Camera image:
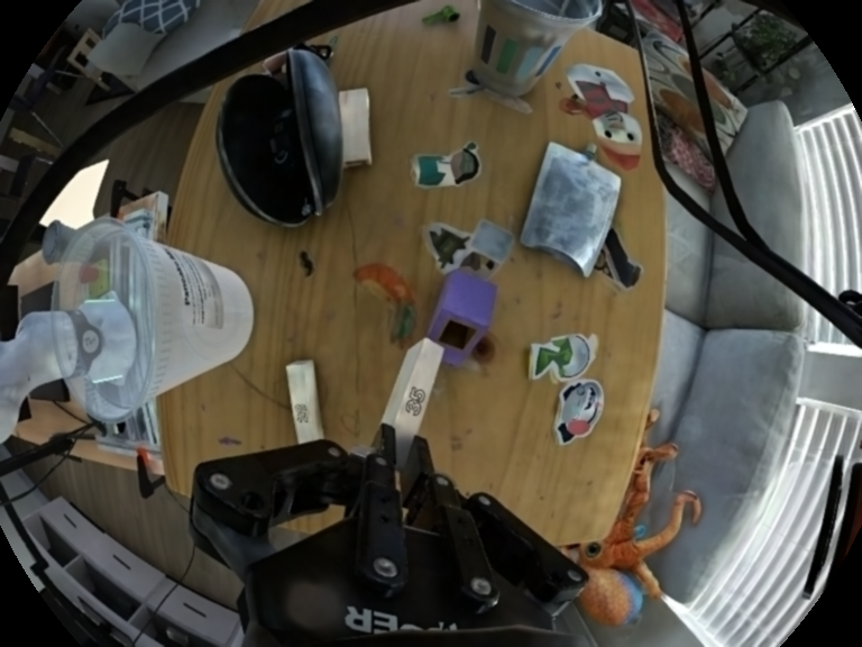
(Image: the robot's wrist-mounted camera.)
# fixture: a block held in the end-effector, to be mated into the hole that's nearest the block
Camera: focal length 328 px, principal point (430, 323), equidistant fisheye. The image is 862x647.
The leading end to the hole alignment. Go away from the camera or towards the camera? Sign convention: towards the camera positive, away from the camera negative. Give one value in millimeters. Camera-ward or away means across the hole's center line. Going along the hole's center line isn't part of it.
-0.7

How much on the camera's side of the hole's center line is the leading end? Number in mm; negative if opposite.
0.7
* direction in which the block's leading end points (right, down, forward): [0.28, -0.80, 0.53]

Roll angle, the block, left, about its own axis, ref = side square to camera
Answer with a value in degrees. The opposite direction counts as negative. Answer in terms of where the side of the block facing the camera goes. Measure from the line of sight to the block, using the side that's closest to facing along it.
-20

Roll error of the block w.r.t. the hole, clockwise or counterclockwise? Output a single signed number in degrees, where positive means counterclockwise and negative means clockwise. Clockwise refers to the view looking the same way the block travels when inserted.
-16

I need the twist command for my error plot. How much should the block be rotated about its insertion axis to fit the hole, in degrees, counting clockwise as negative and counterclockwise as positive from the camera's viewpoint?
16°
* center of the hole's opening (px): (456, 335)
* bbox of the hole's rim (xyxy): [438, 319, 477, 349]

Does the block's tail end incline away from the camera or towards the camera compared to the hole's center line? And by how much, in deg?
away, 1°

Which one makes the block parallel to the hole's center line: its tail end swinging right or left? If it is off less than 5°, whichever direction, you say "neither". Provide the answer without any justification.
neither
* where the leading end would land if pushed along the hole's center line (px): (432, 327)
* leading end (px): (425, 348)
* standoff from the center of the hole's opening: 15.6 mm

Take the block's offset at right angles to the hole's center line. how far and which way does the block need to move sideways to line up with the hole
16.0 mm right

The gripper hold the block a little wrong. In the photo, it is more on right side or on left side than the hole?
Left side
